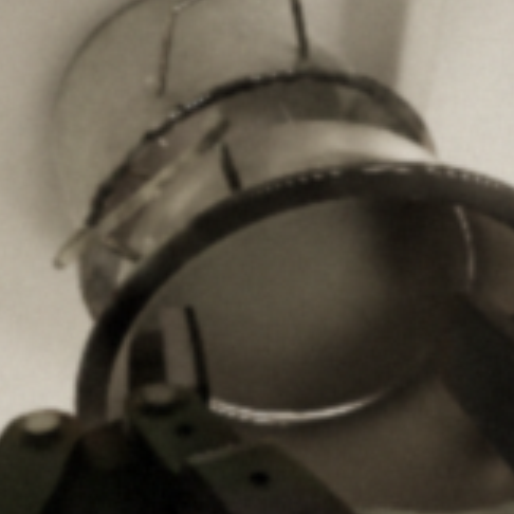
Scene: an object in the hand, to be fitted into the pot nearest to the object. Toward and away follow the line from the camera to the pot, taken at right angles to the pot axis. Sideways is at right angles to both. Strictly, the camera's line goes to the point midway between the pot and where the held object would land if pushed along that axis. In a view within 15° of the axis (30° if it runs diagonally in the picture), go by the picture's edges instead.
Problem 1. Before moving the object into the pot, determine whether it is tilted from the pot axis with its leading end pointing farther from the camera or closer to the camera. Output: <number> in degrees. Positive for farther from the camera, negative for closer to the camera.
+15
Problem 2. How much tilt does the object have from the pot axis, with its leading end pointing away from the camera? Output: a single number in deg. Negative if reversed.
+15
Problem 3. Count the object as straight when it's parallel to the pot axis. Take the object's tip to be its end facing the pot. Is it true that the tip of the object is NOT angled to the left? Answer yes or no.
yes
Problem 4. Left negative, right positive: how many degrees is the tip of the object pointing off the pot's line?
6°
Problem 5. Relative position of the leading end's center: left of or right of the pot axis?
Right
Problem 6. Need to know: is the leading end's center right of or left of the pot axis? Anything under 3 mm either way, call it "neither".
neither
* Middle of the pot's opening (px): (265, 244)
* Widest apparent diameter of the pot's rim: 359 px
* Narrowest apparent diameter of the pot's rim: 256 px
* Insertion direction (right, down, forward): [-0.22, -0.58, 0.78]
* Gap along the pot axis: 17 mm
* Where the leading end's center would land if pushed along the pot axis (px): (271, 242)
